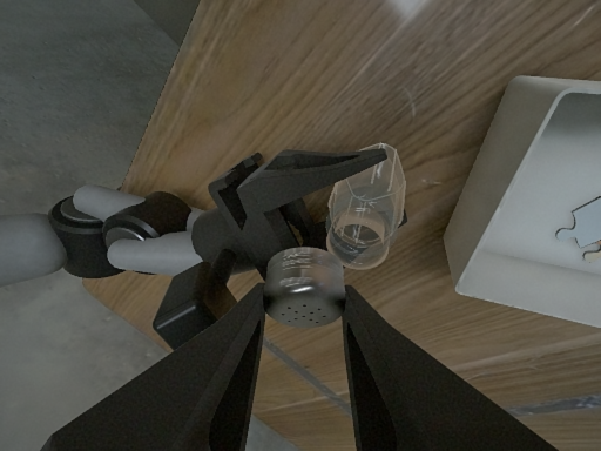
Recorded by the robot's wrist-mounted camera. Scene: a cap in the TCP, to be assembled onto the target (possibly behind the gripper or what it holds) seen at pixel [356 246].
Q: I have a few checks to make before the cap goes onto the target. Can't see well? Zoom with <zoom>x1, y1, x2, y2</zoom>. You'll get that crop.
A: <zoom>190, 170, 440, 420</zoom>
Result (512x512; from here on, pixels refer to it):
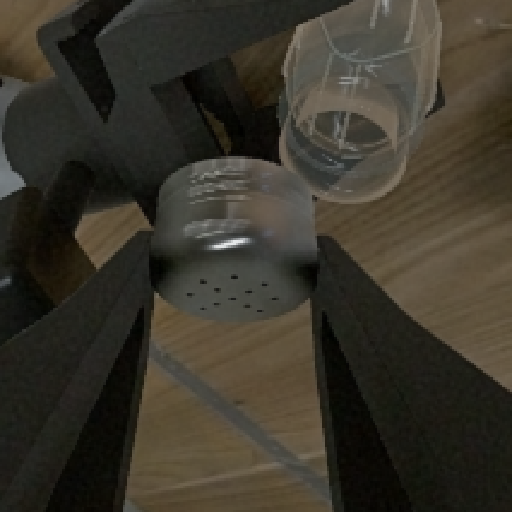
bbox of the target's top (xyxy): [279, 100, 406, 203]

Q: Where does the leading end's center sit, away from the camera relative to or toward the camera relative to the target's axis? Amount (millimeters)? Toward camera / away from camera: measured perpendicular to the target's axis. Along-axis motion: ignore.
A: away, 5.3 mm

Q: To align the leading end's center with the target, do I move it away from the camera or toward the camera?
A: toward
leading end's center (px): x=235, y=204

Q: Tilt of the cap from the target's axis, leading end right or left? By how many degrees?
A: left, 17°

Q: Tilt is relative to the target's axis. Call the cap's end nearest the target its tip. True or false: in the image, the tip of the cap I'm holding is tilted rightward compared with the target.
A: False
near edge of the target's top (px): x=360, y=103

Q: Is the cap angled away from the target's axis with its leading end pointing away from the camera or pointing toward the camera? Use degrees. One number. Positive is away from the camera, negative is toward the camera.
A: -11

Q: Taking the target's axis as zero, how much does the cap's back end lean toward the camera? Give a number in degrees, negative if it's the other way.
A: -11
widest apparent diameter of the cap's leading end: 154 px
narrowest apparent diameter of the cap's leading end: 88 px
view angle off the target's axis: 37°
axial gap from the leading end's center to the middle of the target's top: 22.2 mm
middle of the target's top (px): x=340, y=155
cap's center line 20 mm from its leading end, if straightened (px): x=205, y=274
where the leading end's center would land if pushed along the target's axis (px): x=261, y=146
